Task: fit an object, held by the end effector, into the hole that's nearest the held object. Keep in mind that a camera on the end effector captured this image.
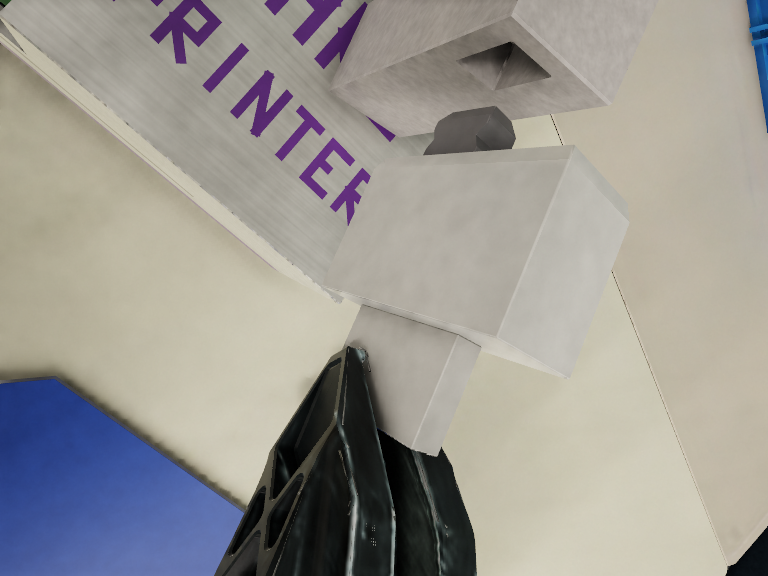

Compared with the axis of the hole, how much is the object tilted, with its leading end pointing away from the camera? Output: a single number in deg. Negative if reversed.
5

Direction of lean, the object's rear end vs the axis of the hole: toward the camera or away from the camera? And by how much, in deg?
toward, 5 degrees

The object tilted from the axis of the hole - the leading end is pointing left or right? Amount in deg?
left, 1 degree

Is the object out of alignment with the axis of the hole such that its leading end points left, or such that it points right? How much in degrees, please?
left, 1 degree

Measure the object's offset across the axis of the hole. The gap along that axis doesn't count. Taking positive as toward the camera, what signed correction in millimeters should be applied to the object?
+5.8 mm

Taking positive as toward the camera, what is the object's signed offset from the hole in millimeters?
-5.8 mm

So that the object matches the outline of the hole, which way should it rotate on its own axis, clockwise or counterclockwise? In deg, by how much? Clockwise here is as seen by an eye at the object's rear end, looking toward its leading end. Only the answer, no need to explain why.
counterclockwise, 8 degrees

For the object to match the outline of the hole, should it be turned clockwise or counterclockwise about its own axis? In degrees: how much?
counterclockwise, 8 degrees

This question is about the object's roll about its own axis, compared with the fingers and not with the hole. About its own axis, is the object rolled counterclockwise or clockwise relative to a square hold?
clockwise

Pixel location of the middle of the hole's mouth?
(501, 68)

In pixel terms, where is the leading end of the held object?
(481, 116)

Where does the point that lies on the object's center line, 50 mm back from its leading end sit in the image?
(375, 363)

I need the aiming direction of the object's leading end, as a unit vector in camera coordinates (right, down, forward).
[0.40, -0.91, 0.12]

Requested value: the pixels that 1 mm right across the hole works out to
5.6

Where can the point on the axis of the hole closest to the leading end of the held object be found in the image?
(485, 103)
